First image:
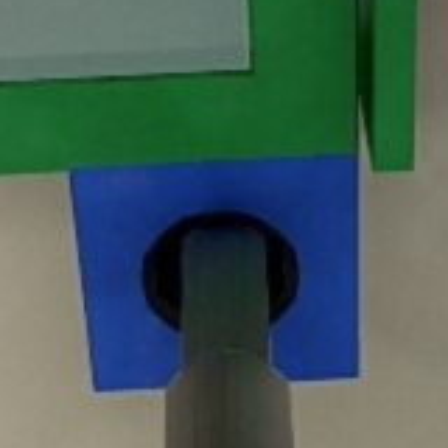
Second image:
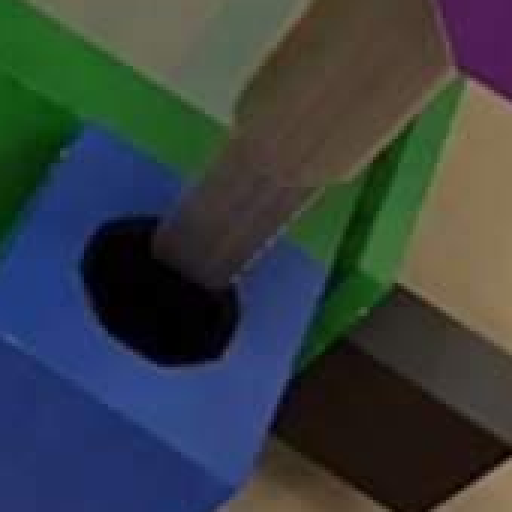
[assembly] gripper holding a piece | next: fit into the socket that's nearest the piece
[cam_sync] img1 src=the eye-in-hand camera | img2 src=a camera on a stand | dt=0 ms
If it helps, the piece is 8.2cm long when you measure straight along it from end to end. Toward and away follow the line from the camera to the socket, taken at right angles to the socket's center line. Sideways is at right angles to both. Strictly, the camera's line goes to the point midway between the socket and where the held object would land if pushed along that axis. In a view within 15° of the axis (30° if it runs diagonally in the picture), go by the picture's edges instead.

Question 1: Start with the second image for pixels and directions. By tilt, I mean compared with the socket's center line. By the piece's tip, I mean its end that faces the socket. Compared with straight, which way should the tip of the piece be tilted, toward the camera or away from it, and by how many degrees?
Toward the camera, 4°
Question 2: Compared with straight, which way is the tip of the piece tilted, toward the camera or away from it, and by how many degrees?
Away from the camera, 4°
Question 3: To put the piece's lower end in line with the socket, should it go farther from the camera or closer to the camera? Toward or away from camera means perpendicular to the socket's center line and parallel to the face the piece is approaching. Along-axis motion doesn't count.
Closer
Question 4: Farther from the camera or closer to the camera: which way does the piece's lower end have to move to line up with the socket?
Closer
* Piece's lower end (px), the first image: (224, 250)
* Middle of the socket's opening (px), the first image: (220, 277)
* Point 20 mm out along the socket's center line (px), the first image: (225, 401)
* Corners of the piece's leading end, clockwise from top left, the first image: (186, 224), (258, 220), (260, 276), (190, 280)
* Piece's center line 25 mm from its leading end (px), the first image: (229, 426)
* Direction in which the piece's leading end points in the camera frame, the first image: [-0.04, -0.66, 0.75]
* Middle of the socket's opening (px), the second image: (160, 289)
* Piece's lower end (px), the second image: (190, 249)
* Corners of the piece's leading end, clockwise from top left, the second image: (172, 203), (235, 243), (209, 297), (143, 256)
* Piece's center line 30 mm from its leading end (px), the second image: (348, 71)
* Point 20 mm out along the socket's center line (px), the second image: (264, 170)
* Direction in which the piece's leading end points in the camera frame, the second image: [-0.25, 0.53, 0.81]
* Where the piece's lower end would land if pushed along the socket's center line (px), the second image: (181, 259)
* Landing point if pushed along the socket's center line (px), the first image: (223, 240)
